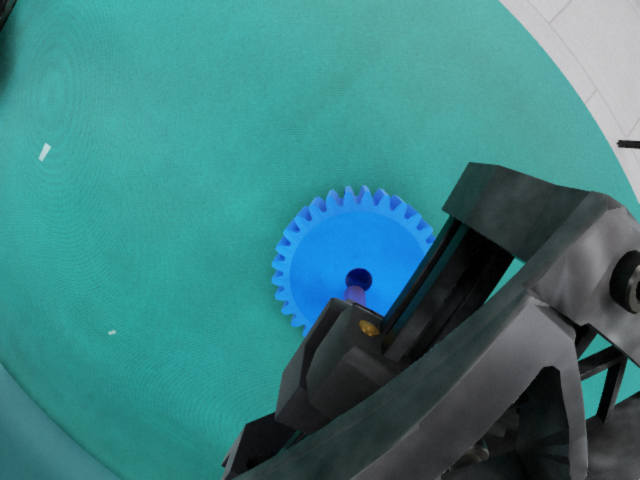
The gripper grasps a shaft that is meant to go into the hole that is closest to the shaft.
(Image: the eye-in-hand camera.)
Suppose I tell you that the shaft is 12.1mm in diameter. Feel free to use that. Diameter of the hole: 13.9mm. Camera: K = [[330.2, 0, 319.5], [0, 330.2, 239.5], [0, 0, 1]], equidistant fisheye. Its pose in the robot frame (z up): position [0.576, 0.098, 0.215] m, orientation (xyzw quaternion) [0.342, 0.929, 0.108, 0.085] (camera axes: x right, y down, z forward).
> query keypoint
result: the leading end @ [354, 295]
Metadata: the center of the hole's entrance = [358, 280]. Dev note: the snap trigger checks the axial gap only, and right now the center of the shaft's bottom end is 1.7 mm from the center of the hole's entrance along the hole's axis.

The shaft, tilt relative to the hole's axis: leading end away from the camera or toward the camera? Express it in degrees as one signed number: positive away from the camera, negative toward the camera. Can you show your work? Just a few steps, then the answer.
Leading end at [354, 295]
10 mm back along its center line: [354, 303]
If it were straight, that would be at [354, 303]
The difference has a component of 0.2 px toward the camera
At about 1.71 px/mm, that's 0.2 / 1.71 = 0.1 mm
Its rear end leans asin(0.1 / 10) = 1° that way, so its leading end points away from the camera
Answer: +1

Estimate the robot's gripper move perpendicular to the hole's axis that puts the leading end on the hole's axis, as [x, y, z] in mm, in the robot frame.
[-6.9, -4.7, 0.0]

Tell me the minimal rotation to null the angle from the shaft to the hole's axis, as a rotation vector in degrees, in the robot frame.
[-1, -1, 0]

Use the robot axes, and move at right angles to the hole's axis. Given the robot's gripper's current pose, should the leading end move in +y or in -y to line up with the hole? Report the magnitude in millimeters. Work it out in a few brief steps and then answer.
Move right ≈ 2.8 mm, along [-0.81, 0.59, 0.00]
Move away from the camera ≈ -7.9 mm, along [0.59, 0.81, 0.00]
y: 2.8 × 0.59 + -7.9 × 0.81 = -4.7 mm
Answer: -y, 4.7 mm

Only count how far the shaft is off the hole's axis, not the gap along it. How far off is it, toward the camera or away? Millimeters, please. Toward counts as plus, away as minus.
-7.9 mm

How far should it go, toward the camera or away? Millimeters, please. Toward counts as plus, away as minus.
+7.9 mm
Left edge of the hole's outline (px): [346, 281]
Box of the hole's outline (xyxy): [346, 268, 371, 292]
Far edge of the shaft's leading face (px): [354, 305]
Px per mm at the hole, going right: 1.8
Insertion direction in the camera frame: [0.08, -0.26, 0.96]
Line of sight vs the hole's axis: 22 degrees
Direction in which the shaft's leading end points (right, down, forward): [0.11, -0.25, 0.96]
